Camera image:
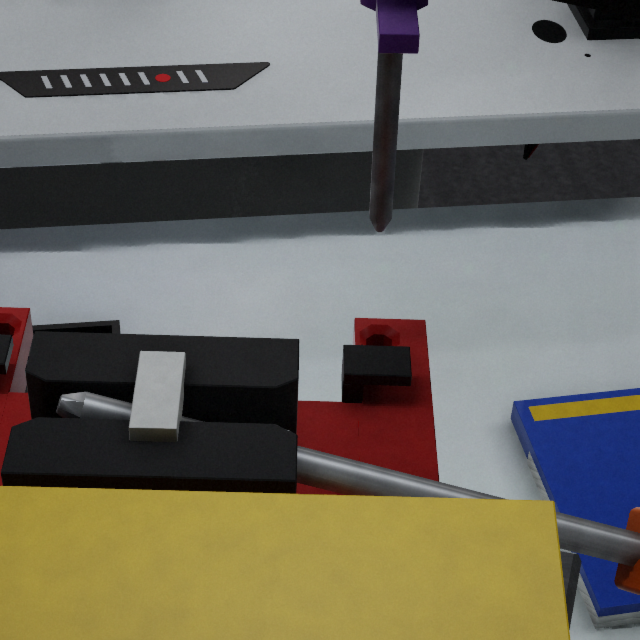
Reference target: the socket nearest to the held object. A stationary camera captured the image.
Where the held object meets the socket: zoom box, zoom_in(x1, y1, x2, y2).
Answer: zoom_in(210, 80, 500, 370)
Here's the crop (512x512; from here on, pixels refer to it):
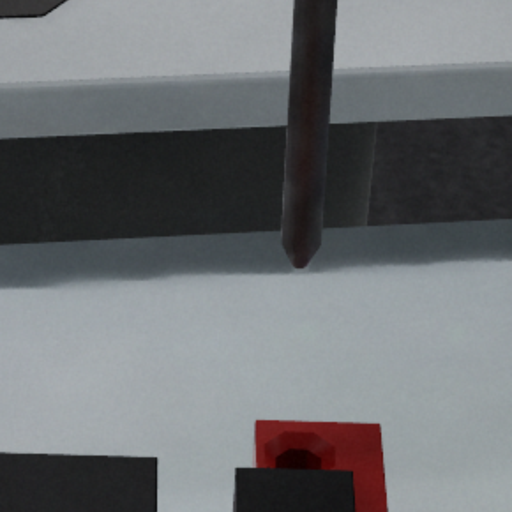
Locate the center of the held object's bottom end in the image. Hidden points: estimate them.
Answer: [299, 265]
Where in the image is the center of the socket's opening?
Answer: [299, 454]
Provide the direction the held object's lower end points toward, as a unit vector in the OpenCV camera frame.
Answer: [-0.02, 0.76, 0.65]
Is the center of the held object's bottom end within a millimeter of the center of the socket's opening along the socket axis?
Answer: no
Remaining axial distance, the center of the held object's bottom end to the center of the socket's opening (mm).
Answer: 34 mm
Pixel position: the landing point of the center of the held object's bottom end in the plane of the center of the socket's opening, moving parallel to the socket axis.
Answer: [285, 432]
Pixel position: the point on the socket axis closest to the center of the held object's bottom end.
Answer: [314, 287]
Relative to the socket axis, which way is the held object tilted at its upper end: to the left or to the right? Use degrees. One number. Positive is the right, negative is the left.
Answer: -1
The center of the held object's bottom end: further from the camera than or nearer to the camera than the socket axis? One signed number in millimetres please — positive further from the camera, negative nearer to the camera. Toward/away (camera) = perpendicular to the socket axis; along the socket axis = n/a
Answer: +5
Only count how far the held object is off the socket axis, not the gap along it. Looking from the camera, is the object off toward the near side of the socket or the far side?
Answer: Far side
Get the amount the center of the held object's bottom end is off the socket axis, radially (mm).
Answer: 6
